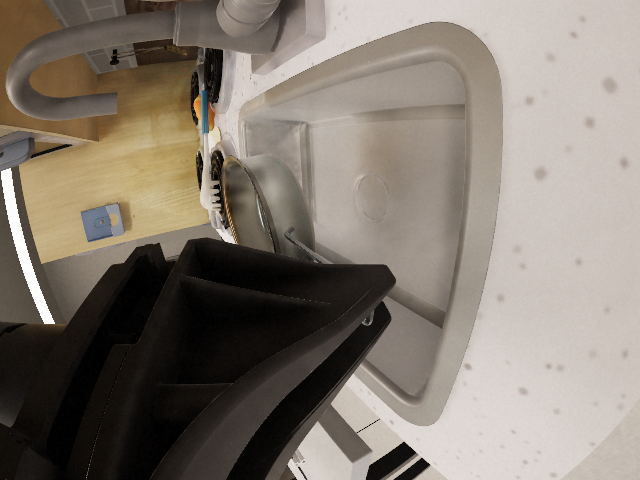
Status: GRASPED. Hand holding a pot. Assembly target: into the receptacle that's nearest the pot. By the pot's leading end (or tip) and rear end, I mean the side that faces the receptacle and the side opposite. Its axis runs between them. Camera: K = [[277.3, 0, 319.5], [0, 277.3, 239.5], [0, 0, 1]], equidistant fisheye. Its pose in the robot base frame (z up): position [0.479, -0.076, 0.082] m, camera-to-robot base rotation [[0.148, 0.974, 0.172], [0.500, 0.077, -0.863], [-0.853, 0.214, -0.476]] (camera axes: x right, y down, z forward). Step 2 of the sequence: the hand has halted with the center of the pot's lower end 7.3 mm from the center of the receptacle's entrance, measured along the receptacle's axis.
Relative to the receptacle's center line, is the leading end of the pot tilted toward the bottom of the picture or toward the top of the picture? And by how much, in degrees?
6° up

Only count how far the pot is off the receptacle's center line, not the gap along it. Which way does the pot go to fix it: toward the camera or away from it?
Toward the camera, 7.2 mm.

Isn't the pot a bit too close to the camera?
No

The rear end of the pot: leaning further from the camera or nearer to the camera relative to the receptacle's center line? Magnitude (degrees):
0°

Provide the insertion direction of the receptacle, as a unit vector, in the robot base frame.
[0.00, 0.00, -1.00]

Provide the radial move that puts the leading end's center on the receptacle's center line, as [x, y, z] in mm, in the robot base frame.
[-0.3, 7.2, 0.0]

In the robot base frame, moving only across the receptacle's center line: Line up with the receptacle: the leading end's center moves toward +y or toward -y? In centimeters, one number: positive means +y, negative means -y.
0.72

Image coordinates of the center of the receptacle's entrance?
(296, 213)

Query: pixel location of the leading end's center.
(283, 216)

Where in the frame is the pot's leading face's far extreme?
(264, 219)

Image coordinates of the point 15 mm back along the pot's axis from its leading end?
(263, 222)

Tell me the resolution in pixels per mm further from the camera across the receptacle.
0.6

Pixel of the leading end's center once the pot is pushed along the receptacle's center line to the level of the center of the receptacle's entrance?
(292, 214)

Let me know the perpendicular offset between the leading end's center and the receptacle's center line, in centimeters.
0.72
